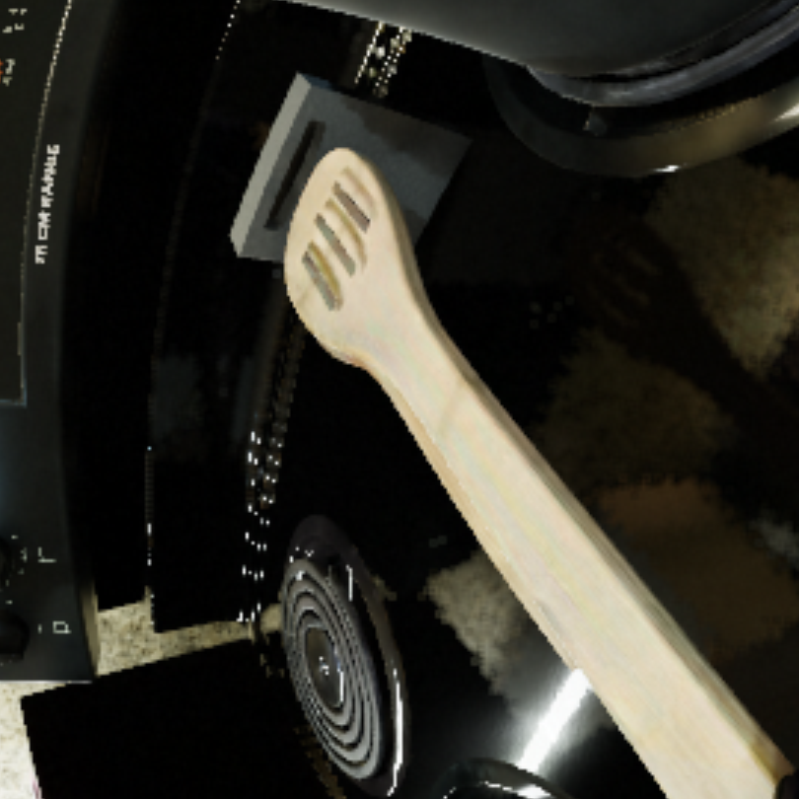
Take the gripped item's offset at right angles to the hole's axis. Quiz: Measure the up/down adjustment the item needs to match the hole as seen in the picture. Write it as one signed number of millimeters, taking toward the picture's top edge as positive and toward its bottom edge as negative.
+3.5 mm
